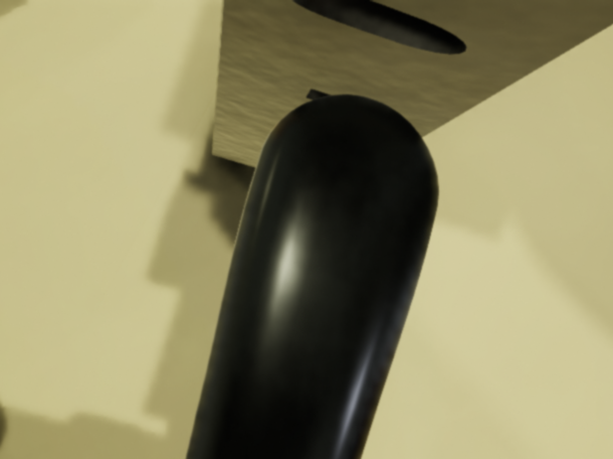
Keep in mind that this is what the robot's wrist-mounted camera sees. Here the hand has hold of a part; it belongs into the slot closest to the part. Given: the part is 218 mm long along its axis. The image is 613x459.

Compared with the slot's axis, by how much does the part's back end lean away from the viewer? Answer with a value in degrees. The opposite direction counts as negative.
-5
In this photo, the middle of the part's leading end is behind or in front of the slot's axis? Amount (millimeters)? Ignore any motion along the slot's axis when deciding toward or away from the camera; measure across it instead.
0.6 mm in front
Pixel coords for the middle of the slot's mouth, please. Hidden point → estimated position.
(375, 19)
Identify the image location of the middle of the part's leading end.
(371, 99)
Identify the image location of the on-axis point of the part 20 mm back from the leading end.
(330, 264)
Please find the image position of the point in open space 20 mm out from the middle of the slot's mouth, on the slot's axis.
(333, 179)
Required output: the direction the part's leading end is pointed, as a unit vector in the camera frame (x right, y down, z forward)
[0.25, -0.95, 0.19]
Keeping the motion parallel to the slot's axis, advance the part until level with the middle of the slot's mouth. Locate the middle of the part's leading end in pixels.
(391, 20)
